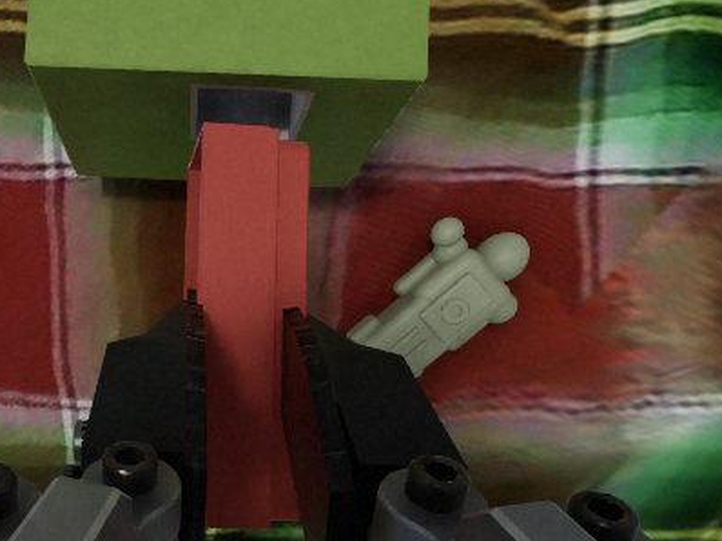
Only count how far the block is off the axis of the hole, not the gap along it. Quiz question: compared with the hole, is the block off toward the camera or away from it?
Toward it

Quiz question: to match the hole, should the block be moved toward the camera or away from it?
Away from it

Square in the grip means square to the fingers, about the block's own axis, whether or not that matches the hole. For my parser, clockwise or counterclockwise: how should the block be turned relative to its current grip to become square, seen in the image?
counterclockwise

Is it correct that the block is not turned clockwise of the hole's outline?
No

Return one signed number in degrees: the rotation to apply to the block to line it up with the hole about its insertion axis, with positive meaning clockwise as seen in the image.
-6

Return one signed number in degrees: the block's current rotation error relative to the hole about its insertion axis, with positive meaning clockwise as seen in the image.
6
